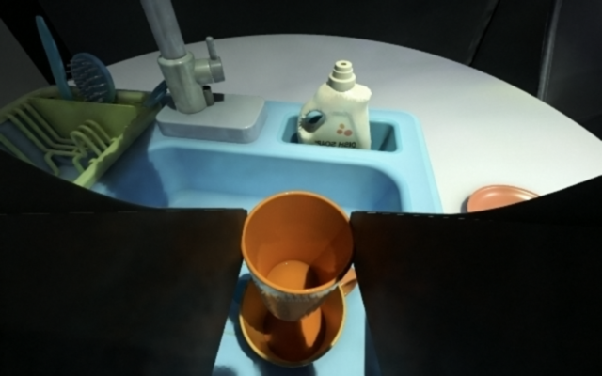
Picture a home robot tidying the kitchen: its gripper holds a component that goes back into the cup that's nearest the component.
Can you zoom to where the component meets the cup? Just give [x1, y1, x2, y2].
[180, 126, 430, 376]
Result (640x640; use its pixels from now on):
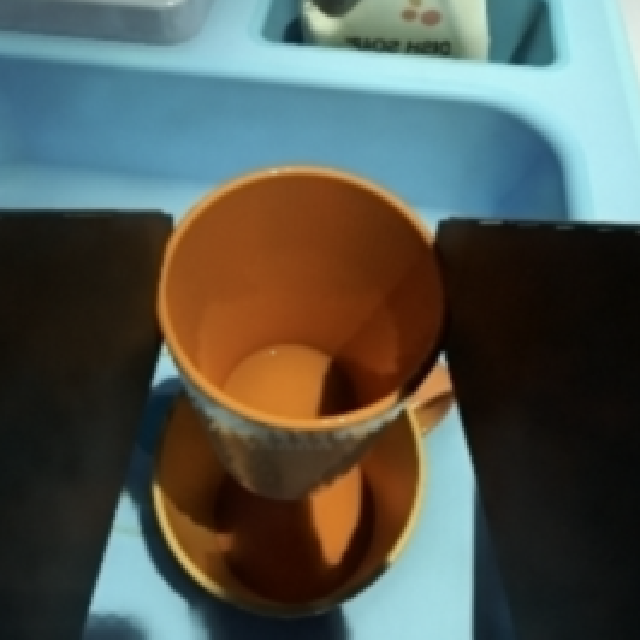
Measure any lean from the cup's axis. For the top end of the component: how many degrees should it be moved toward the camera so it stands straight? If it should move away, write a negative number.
-2.1°
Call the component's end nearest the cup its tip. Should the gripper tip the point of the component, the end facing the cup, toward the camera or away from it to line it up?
Toward the camera
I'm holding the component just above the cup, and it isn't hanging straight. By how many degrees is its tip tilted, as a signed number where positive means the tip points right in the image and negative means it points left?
-4.5°
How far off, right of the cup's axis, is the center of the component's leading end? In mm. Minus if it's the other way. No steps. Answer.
0.7
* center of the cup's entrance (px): [288, 454]
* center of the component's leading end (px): [288, 418]
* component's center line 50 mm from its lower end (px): [304, 288]
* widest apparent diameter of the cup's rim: 269 px
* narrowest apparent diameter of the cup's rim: 256 px
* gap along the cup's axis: 18.2 mm
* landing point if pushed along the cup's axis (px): [291, 452]
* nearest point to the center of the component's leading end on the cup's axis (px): [285, 420]
